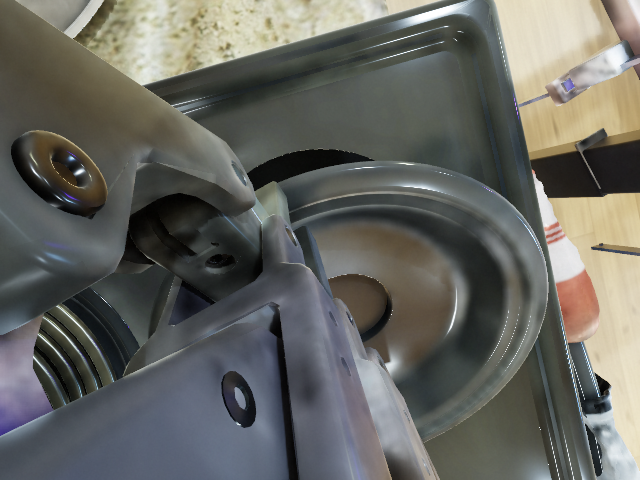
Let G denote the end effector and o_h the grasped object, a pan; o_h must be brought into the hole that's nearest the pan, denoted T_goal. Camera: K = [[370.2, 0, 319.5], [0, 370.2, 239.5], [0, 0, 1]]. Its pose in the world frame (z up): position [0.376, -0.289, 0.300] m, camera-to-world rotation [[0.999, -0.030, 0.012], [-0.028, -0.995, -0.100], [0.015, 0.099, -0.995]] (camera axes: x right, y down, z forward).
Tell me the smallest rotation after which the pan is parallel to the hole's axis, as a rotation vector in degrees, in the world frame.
[-26, -8, 0]
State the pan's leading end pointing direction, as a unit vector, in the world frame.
[-0.14, 0.44, -0.89]
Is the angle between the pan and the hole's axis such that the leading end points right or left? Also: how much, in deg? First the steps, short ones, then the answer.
Leading end at (343, 307)
10 mm back along its center line: (348, 320)
If it were straight, that would be at (345, 312)
The difference has a component of 2.9 px right
At about 1.96 px/mm, that's 2.9 / 1.96 = 1.5 mm
Its back end leans asin(1.5 / 10) = 9° that way, so its leading end points left
Final answer: 9° left
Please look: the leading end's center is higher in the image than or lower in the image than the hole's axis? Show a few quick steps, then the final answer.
Leading end at (343, 307), hole at (321, 273)
Gap along the axis ≈ 51.8 mm
Pushed straight in, it lands at (337, 285)
Its miss has a component of 11.9 px down in the image
Scale that way ≈ 1.46 px/mm
Offset = 11.9 / 1.46 = 8.2 mm
Final answer: lower
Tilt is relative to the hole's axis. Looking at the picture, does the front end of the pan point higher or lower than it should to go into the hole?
higher
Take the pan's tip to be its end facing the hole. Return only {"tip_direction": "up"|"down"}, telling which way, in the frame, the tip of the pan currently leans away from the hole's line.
{"tip_direction": "up"}
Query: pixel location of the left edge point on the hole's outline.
(196, 274)
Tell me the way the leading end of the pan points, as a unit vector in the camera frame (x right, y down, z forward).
[-0.16, -0.52, 0.84]
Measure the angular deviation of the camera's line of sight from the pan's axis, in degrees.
44
